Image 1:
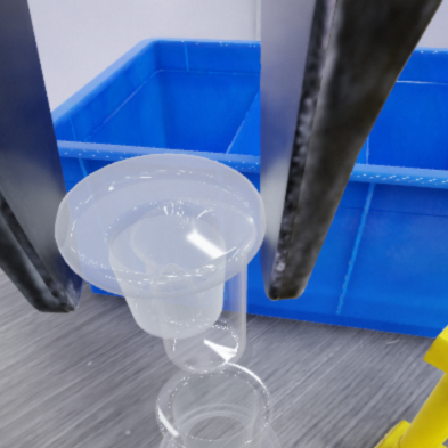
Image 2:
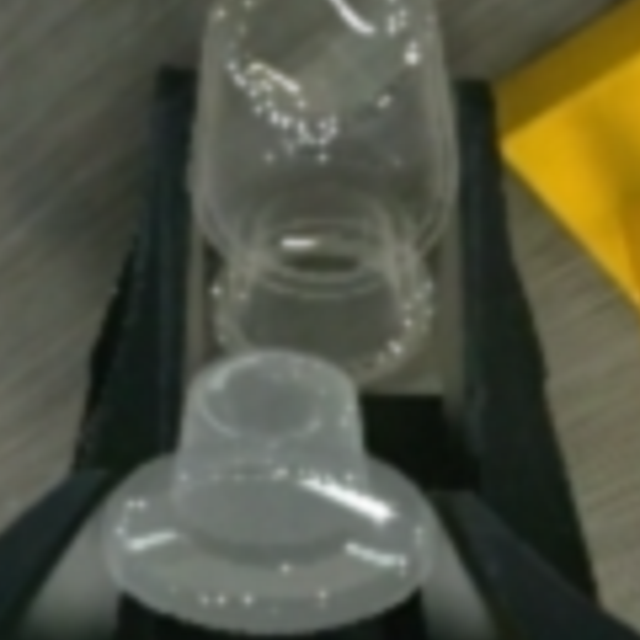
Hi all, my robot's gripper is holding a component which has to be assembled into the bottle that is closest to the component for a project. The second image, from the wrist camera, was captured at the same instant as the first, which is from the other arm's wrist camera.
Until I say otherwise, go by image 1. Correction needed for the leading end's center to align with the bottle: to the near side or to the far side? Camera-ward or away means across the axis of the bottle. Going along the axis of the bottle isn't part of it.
near side

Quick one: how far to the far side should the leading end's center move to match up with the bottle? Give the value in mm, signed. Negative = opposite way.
-11

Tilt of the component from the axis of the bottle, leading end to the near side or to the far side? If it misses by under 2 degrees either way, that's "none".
far side

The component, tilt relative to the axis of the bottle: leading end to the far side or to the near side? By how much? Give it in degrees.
far side, 5 degrees
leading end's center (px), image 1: (177, 304)
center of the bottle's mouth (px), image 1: (213, 403)
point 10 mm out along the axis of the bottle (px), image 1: (211, 379)
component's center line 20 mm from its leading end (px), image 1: (162, 221)
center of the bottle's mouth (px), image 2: (322, 317)
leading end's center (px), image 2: (272, 401)
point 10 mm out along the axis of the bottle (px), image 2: (322, 366)
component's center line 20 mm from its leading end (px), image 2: (269, 540)
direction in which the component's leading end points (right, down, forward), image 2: [0.00, -0.76, 0.66]
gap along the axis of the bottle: 26 mm
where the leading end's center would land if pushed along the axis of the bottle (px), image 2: (278, 266)
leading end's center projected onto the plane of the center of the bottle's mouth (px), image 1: (190, 377)

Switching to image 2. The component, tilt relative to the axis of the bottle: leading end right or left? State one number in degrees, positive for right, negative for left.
0

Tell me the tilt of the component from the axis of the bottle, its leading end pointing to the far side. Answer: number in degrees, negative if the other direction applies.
-5

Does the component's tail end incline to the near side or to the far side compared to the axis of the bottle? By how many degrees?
far side, 5 degrees
